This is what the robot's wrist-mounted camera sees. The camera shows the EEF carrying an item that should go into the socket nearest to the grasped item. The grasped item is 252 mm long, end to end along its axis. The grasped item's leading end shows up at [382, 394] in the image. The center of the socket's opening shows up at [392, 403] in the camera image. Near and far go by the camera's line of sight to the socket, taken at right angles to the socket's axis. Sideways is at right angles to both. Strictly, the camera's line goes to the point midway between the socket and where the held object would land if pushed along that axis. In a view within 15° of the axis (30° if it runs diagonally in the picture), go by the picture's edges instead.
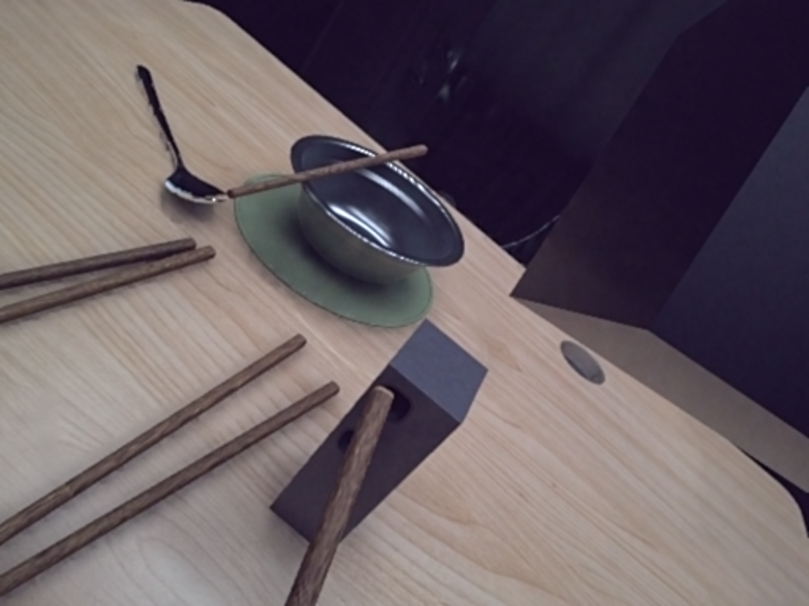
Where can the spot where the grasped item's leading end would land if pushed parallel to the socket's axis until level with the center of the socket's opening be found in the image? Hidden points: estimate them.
[388, 385]
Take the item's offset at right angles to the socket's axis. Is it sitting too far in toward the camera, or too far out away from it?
Too far in toward the camera
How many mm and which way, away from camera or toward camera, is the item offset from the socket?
5.3 mm toward the camera.
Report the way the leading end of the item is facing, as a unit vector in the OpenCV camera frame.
[0.24, -0.57, 0.79]
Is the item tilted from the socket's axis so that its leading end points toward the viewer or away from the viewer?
toward
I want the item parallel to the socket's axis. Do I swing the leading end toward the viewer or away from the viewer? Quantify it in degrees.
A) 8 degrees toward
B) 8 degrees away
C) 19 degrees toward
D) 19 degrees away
B
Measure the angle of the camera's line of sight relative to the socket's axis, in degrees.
39
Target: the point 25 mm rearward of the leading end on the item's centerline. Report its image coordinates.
[359, 452]
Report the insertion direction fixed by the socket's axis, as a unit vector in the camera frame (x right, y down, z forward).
[0.35, -0.37, 0.86]
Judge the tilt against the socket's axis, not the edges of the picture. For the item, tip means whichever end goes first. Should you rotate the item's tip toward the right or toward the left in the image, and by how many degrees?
Toward the right, 12°
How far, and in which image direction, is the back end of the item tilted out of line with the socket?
12° to the right
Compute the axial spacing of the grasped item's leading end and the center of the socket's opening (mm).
5.8
